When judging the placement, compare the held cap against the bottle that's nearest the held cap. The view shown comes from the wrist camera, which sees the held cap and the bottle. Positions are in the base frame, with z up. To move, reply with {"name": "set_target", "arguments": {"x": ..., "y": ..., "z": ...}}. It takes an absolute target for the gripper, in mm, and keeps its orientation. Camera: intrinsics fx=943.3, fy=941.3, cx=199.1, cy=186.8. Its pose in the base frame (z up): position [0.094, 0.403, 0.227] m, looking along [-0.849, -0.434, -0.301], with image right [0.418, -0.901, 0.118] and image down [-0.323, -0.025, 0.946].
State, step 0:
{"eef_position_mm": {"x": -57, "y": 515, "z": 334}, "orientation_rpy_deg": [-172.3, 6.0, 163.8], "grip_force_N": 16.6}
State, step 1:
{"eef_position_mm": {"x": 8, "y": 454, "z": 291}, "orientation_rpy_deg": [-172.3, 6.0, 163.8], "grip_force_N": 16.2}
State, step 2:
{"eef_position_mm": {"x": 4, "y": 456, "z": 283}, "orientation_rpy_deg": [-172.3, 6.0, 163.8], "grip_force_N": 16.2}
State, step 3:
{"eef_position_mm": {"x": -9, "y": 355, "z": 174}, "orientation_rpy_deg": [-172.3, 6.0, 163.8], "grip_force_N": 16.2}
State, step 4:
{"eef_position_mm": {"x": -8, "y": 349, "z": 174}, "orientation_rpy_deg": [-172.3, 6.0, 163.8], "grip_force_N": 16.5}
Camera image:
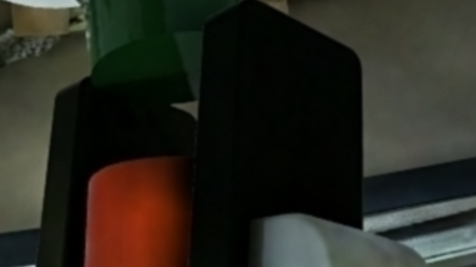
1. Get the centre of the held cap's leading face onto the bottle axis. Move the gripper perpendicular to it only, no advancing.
{"name": "set_target", "arguments": {"x": -8, "y": 349, "z": 174}}
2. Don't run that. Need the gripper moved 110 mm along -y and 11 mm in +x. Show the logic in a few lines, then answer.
Now at {"x": -8, "y": 349, "z": 174}
Move by {"x": 11, "y": -110, "z": 0}
x: -8 + 11 = 3
y: 349 - 110 = 239
z: 174 + 0 = 174
Answer: {"name": "set_target", "arguments": {"x": 3, "y": 239, "z": 174}}
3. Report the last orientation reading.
[-172.3, 6.0, 163.8]
